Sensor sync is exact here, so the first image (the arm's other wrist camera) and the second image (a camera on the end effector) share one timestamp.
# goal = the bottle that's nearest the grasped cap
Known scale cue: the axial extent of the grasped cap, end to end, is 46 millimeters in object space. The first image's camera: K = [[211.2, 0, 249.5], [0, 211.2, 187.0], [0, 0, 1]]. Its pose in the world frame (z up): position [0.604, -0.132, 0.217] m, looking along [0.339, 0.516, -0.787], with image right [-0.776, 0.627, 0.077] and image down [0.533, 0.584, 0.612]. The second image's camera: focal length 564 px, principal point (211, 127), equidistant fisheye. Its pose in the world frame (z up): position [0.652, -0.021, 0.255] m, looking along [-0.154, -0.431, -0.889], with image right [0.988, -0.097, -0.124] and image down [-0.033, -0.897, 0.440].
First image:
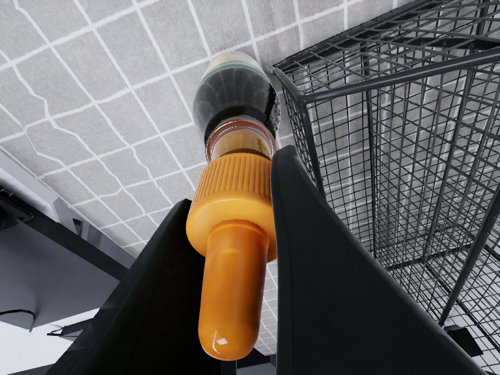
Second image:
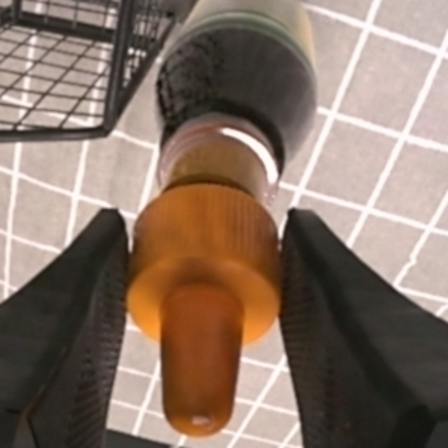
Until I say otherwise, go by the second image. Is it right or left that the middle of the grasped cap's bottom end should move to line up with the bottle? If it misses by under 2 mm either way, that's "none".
none

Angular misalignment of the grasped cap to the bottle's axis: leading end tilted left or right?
Left

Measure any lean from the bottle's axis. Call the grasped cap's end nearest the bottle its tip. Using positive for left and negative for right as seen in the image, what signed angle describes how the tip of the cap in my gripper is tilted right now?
6.1°

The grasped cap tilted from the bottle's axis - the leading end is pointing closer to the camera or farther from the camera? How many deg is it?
Closer, 3.0 deg

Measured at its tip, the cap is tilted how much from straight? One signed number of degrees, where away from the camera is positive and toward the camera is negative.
-3.0°

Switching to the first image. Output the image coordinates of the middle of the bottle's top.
(243, 178)

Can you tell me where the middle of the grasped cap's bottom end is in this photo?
(243, 192)

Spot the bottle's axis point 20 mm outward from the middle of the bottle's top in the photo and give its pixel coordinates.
(246, 216)

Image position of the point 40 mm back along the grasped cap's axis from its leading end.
(230, 320)

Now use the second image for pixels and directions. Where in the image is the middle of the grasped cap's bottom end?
(205, 242)

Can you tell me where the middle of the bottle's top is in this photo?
(207, 220)

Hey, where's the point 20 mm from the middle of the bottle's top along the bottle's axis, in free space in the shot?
(194, 278)

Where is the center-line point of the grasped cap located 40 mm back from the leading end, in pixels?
(196, 400)

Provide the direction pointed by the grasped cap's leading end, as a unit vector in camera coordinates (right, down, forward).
[0.03, -0.51, 0.86]

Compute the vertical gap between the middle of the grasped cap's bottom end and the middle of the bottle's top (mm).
8 mm

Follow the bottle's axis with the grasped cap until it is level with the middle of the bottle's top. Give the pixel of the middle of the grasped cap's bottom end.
(210, 220)

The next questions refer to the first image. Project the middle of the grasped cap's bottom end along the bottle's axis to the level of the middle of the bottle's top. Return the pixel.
(242, 179)
